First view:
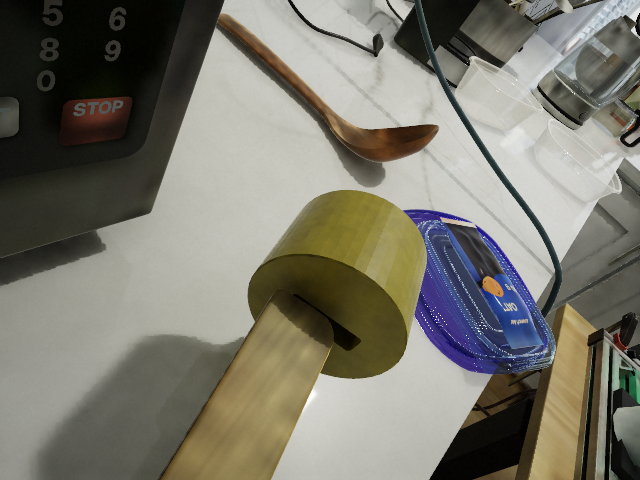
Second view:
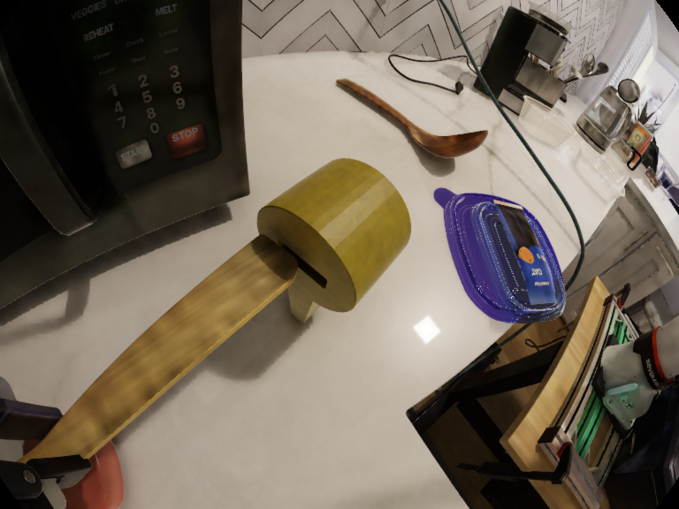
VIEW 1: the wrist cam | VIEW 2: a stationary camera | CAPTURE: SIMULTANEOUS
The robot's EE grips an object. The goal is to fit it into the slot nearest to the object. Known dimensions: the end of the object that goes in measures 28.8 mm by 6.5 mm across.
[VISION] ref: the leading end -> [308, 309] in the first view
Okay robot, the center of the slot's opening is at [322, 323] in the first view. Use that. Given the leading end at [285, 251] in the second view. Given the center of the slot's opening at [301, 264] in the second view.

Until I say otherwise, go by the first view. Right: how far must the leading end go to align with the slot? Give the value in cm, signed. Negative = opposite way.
0.7

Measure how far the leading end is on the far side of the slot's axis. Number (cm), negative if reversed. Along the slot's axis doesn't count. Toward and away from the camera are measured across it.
-0.7

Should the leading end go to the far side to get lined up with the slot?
yes

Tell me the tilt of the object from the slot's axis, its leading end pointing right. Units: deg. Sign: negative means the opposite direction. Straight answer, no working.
1.1

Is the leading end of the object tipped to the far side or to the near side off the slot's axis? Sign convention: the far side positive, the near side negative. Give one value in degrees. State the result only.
3.0

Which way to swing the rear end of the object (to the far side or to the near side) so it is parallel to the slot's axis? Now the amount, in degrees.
3.0° to the far side
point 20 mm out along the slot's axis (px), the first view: [303, 362]
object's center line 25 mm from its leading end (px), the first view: [281, 356]
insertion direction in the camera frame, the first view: [0.34, -0.56, 0.76]
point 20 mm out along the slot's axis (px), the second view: [272, 290]
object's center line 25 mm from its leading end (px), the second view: [245, 282]
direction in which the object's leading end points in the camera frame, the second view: [0.64, -0.56, 0.52]
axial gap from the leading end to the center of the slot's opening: 0.3 cm
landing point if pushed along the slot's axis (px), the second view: [289, 248]
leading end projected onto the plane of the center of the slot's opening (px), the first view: [311, 304]

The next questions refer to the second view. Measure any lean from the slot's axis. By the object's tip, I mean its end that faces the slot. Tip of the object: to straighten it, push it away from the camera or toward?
Toward

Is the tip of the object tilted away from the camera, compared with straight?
Yes
